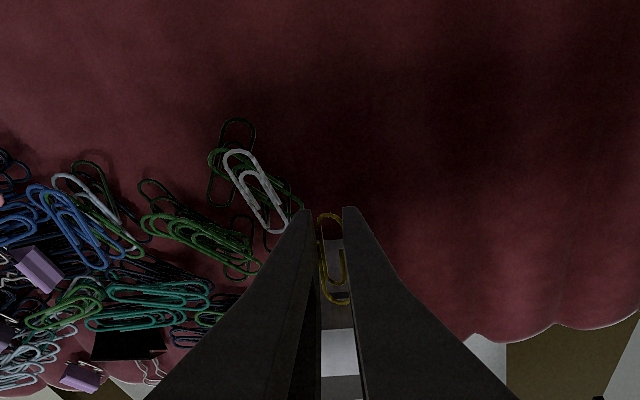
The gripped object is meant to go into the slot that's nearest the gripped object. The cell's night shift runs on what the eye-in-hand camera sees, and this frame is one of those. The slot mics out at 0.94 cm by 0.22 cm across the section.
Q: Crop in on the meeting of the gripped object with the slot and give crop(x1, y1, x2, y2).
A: crop(270, 200, 410, 340)
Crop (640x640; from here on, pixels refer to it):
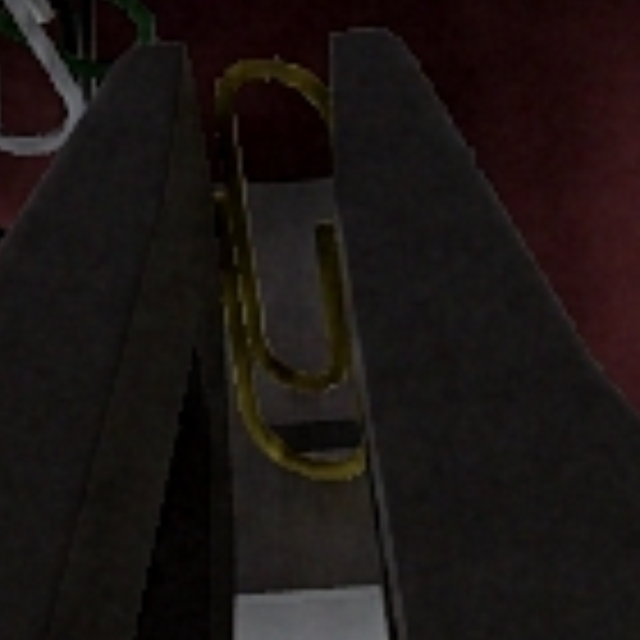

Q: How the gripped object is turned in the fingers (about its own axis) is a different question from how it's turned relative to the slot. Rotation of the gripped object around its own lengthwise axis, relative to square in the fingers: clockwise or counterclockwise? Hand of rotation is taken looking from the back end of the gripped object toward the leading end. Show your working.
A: Across its leading end, its midline runs from (268, 464) to (364, 486)
Square in the fingers, that would run from (264, 479) to (366, 471)
So it's rolled about 22° clockwise
Answer: clockwise

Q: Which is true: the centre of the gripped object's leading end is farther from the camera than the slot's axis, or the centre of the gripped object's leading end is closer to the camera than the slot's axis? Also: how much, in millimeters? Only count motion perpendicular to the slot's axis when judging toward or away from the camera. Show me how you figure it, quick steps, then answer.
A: Leading end at (315, 475), slot at (344, 434)
Gap along the axis ≈ 0.7 mm
Pushed straight in, it lands at (316, 483)
Its miss has a component of 46.3 px closer to the camera
Scale that way ≈ 14.3 px/mm
Offset = 46.3 / 14.3 = 3.2 mm
Answer: 3.2 mm closer

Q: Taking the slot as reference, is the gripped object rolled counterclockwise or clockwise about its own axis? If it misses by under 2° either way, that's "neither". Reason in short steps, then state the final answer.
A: Across its leading end, its midline runs from (268, 464) to (364, 486)
Matched to the slot, that would run from (264, 479) to (366, 471)
So it's rolled about 23° clockwise
Answer: clockwise

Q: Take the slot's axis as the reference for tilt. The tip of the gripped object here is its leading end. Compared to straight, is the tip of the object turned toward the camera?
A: Yes

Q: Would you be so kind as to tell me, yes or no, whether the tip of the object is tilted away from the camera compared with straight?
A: No
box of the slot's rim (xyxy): [263, 414, 426, 453]
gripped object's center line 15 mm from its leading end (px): (290, 279)
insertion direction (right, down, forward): [0.10, 0.76, 0.65]
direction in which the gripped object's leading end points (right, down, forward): [0.11, 0.81, 0.57]
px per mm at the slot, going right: 17.3
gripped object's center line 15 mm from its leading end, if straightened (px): (296, 298)
